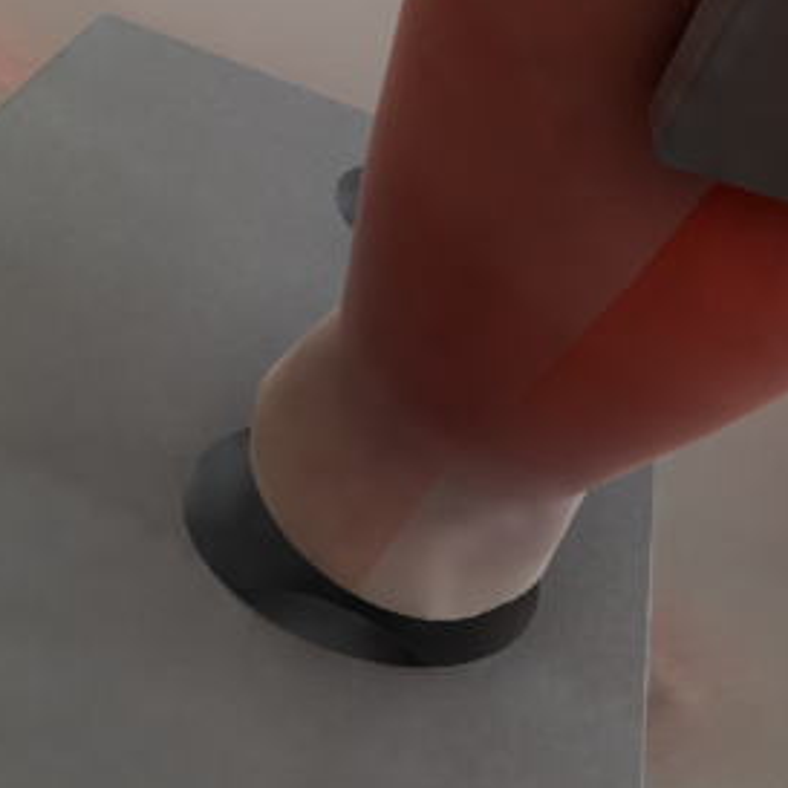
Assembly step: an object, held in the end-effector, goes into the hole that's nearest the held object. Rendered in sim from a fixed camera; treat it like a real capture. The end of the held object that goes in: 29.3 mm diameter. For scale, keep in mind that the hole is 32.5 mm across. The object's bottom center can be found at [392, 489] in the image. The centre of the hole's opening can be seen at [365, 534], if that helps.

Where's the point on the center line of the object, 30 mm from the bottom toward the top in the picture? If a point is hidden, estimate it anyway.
[587, 237]
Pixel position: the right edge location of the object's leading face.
[528, 570]
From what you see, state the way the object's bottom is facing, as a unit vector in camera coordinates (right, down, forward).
[-0.50, 0.64, 0.58]
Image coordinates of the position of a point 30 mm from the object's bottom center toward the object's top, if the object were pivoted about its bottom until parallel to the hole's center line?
[518, 174]
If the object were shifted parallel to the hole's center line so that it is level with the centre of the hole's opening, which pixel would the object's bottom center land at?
[365, 556]
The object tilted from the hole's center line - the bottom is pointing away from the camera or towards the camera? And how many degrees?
away, 8°
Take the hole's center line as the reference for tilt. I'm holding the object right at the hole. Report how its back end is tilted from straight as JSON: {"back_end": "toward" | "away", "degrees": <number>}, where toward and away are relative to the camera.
{"back_end": "toward", "degrees": 8}
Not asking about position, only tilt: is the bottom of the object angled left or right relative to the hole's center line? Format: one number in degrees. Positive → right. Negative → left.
-12
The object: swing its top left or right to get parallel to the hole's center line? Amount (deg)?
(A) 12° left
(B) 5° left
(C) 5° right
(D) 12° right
A
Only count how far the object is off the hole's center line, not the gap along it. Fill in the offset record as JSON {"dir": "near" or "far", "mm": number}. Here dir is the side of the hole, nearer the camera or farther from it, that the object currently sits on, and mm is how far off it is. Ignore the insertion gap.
{"dir": "near", "mm": 3.0}
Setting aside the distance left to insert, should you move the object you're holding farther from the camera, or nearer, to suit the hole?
Farther
